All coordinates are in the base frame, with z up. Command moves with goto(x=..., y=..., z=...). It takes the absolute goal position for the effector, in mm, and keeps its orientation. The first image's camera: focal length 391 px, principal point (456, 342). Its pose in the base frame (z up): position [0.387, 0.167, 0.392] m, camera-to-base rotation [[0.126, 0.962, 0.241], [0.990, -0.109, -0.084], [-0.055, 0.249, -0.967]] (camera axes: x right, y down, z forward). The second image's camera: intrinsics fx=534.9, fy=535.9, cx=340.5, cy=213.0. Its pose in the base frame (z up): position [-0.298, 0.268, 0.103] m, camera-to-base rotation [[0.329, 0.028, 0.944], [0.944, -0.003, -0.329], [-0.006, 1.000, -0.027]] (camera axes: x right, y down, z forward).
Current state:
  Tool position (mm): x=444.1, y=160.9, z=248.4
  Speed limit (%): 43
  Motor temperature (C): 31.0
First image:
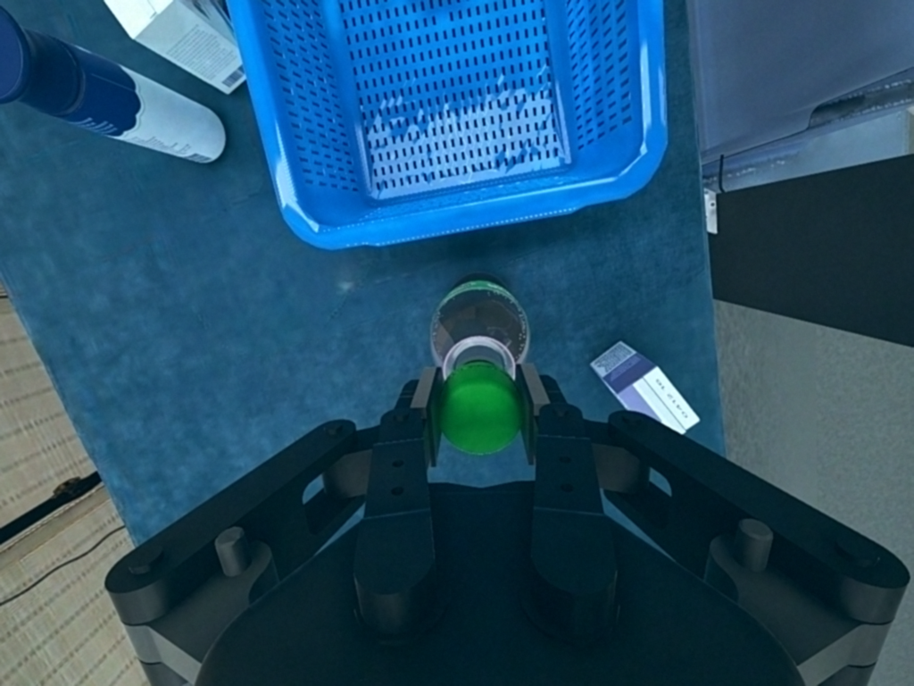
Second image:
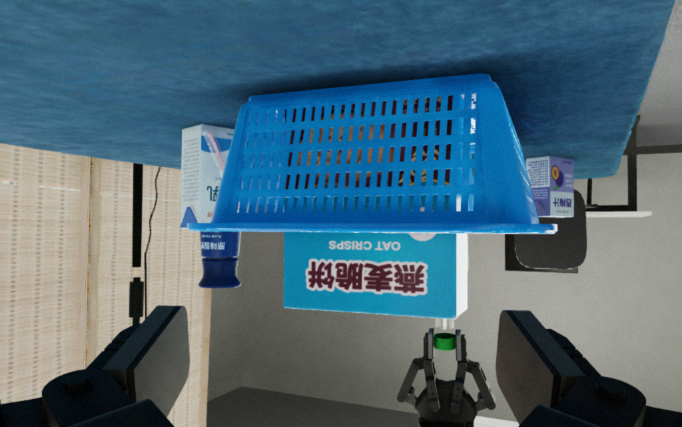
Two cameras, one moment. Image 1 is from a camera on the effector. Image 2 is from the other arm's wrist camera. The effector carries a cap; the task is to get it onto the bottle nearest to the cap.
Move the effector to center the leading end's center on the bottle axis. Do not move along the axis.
goto(x=442.5, y=161.1, z=248.4)
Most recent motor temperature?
31.0 C
